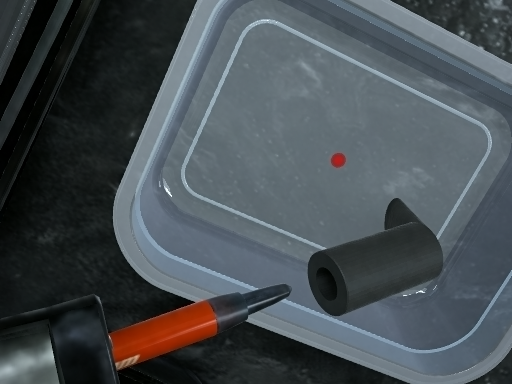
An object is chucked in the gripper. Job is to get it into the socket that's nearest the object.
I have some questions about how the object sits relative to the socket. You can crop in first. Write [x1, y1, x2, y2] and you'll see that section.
[120, 154, 350, 384]
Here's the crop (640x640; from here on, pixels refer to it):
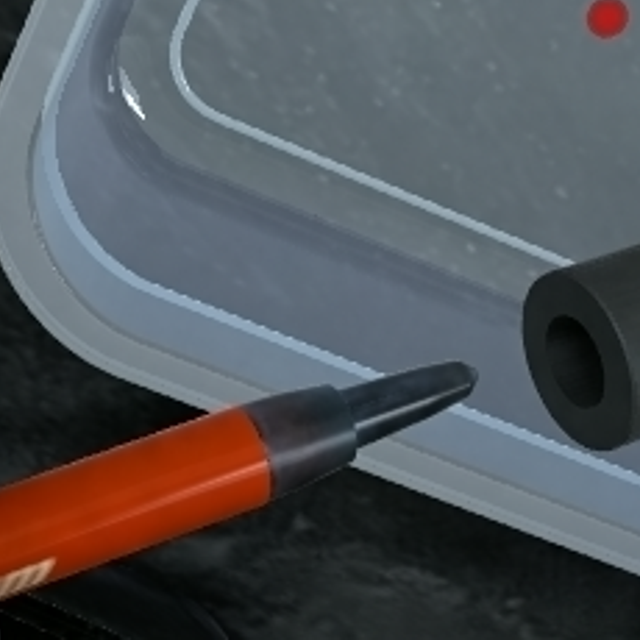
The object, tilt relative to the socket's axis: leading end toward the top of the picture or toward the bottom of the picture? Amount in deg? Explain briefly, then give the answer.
Leading end at (475, 373)
50 mm back along its center line: (151, 490)
If it were straight, that would be at (147, 485)
The difference has a component of 5.8 px toward the bottom of the picture
At about 7.99 px/mm, that's 5.8 / 7.99 = 0.7 mm
Its tail end leans asin(0.7 / 50) = 1° that way, so its leading end points toward the top of the picture
Final answer: Up, 1°
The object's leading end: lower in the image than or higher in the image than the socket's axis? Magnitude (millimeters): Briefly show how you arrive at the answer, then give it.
Leading end at (475, 373), socket at (574, 362)
Gap along the axis ≈ 18.3 mm
Pushed straight in, it lands at (579, 337)
Its miss has a component of 21.4 px toward the top of the picture
Scale that way ≈ 6.87 px/mm
Offset = 21.4 / 6.87 = 3.1 mm
Final answer: Higher, 3.1 mm
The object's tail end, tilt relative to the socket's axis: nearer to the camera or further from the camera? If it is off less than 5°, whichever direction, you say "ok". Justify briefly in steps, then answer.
Leading end at (475, 373)
50 mm back along its center line: (151, 490)
If it were straight, that would be at (147, 485)
The difference has a component of 1.6 px nearer to the camera
At about 2.2 px/mm, that's 1.6 / 2.2 = 0.7 mm
Its tail end leans asin(0.7 / 50) = 1° that way, so its leading end points further from the camera
Final answer: ok
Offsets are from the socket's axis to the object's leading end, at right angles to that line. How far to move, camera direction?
3.5 mm away from the camera.
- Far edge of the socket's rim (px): (550, 369)
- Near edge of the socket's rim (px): (599, 353)
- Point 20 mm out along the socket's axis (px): (461, 401)
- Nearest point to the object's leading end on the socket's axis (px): (471, 398)
